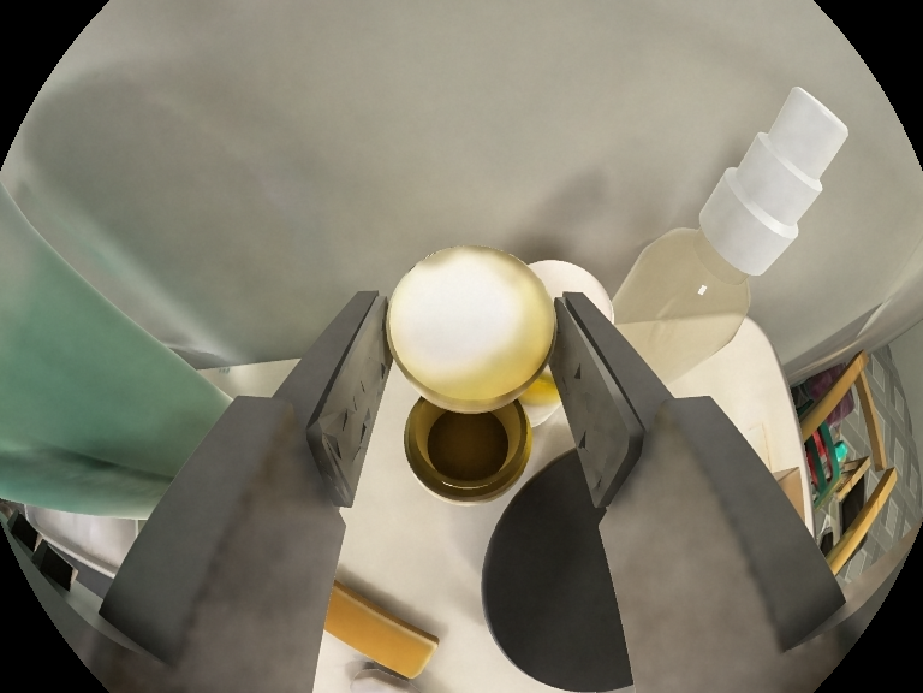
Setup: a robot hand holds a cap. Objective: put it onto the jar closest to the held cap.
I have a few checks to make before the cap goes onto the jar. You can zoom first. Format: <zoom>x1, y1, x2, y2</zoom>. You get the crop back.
<zoom>360, 210, 710, 560</zoom>
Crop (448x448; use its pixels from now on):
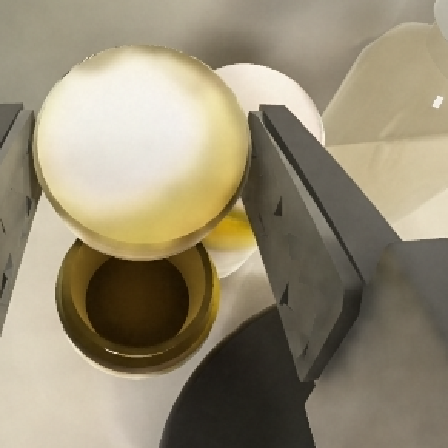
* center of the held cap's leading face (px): [140, 165]
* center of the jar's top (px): [137, 279]
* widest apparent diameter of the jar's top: 152 px
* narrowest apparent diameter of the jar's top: 146 px
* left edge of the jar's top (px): [61, 276]
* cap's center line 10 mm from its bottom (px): [142, 146]
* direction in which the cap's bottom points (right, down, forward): [0.00, 0.27, 0.96]
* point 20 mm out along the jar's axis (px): [138, 248]
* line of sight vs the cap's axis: 17°
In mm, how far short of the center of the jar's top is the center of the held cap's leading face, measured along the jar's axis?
Hard to tell from nearly end-on: probably 1 to 12 mm. A side view would help.
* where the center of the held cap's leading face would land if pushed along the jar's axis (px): [140, 186]
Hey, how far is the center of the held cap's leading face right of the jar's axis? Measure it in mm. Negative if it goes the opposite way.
0.1
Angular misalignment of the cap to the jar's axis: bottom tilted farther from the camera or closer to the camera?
farther
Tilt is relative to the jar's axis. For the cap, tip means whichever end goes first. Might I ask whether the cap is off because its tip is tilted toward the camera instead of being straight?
No
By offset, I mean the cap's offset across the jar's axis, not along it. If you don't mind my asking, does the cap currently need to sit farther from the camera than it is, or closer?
closer
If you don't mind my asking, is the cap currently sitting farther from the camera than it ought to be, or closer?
farther
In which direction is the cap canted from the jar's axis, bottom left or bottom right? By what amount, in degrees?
1° left
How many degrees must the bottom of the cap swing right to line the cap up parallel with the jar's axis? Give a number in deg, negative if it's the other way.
1
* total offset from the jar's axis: 17.5 mm
